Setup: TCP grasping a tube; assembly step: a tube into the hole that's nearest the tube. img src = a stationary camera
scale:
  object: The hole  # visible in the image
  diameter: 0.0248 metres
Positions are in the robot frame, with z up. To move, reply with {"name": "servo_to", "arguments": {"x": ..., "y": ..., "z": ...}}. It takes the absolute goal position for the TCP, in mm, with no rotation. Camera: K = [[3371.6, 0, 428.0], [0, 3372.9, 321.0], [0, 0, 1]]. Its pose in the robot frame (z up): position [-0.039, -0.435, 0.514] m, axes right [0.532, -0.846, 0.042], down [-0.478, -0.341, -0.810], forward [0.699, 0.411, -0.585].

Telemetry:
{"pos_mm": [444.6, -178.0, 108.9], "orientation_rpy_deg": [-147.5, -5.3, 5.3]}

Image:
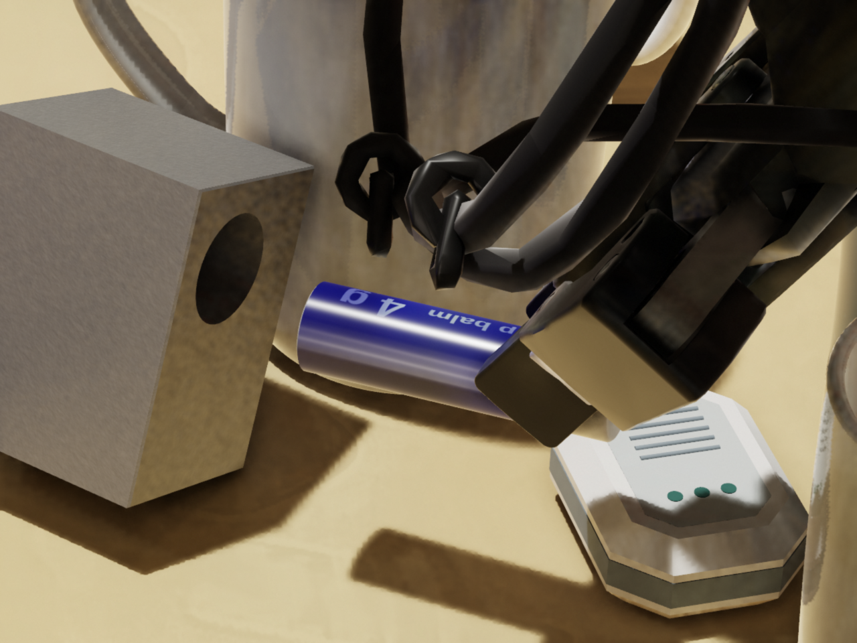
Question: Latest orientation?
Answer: [-147.5, -5.3, 5.3]

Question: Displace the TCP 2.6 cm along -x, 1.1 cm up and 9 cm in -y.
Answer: {"name": "servo_to", "arguments": {"x": 418.6, "y": -268.0, "z": 119.9}}
